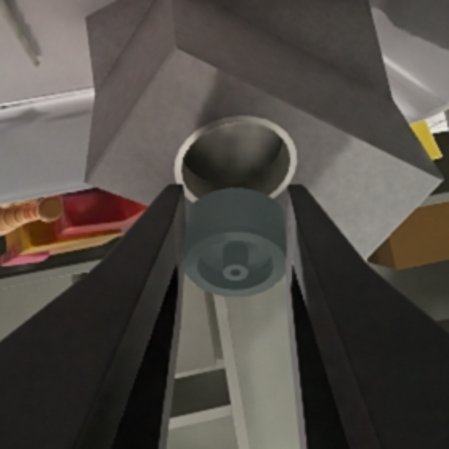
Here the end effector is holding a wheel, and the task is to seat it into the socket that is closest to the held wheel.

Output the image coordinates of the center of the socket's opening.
[236, 166]
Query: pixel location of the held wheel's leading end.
[235, 221]
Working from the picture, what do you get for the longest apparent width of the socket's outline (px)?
109 px
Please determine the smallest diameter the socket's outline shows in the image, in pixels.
84 px
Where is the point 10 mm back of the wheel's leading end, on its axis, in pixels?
[235, 261]
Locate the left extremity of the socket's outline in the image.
[182, 177]
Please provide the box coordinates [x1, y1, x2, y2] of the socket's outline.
[181, 122, 290, 207]
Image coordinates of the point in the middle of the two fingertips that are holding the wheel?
[235, 208]
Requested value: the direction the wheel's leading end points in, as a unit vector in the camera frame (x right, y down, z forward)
[-0.01, -0.57, 0.82]
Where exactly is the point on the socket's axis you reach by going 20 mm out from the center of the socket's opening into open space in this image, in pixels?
[252, 242]
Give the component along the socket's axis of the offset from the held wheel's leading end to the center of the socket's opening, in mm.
2.7 mm
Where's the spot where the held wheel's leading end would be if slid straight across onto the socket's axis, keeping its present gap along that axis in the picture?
[238, 175]
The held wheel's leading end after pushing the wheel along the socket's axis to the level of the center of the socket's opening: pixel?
[234, 212]
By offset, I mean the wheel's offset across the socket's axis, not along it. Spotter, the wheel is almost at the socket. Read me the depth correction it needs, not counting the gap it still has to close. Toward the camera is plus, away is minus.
+12.1 mm
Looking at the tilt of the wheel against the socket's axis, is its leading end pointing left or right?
Right
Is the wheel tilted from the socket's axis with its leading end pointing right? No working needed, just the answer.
Yes
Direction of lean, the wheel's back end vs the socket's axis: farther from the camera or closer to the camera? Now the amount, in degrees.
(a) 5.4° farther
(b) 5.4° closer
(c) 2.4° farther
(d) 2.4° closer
c
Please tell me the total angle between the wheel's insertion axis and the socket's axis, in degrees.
8.9°
